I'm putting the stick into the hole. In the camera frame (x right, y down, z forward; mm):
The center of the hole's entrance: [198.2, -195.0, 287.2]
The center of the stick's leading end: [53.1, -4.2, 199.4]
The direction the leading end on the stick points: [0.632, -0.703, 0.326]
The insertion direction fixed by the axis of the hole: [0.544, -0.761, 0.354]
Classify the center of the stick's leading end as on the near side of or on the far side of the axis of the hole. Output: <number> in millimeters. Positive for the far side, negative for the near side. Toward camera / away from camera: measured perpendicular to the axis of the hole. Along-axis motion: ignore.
1.0
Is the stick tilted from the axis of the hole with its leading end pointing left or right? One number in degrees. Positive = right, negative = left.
6.3
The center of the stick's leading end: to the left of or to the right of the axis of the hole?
Left
